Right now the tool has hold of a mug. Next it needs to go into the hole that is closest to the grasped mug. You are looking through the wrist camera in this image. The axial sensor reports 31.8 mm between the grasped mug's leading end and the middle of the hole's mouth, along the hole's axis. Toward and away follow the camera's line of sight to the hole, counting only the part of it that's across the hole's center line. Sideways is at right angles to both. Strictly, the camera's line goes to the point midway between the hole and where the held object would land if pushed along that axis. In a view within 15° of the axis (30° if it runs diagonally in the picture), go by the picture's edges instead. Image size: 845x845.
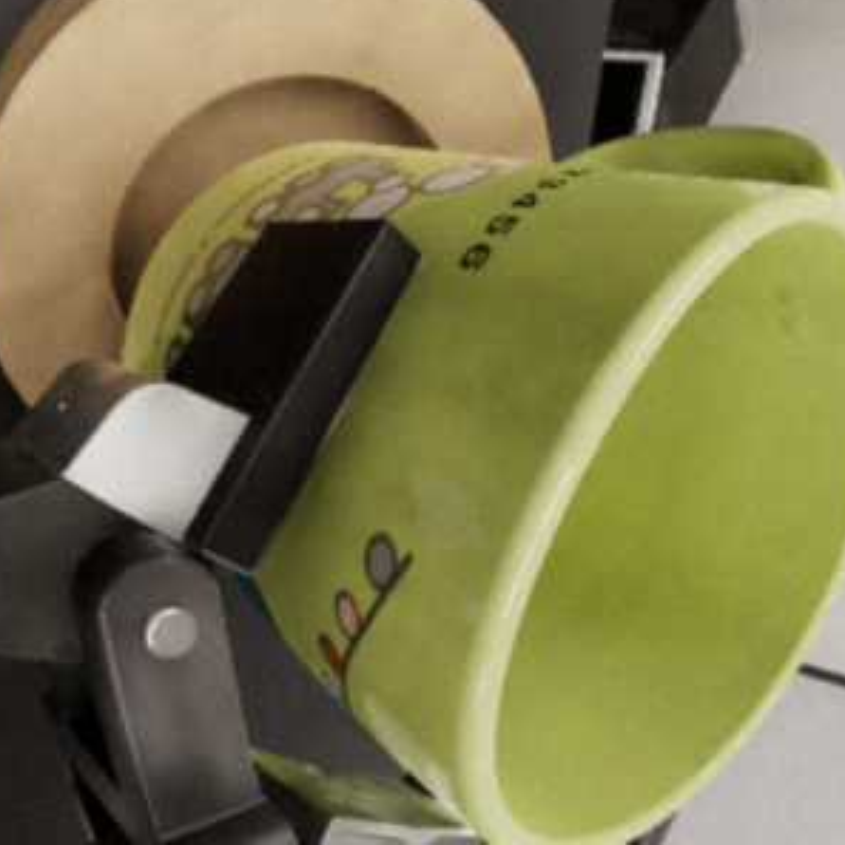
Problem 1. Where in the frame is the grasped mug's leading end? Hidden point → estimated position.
(325, 352)
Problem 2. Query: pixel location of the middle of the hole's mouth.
(294, 257)
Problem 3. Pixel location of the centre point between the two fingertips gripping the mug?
(572, 347)
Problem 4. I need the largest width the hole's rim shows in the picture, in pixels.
362 px
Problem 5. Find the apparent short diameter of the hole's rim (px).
314 px
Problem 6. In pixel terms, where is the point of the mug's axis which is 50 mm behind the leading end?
(491, 441)
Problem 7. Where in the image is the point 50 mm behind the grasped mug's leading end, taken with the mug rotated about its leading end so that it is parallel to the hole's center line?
(448, 519)
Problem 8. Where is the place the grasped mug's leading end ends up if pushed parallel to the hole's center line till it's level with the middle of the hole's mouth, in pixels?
(277, 280)
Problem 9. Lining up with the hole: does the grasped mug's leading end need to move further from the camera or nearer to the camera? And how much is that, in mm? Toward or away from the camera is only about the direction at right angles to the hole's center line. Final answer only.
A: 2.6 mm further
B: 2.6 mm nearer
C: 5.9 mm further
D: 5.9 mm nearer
B
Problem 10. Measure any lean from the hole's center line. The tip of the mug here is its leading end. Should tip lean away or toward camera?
toward
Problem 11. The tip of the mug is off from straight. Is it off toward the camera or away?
away
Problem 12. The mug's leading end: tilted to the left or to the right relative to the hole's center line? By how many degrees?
Left, 14.5°
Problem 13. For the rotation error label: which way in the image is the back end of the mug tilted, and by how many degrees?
Right, 14.5°
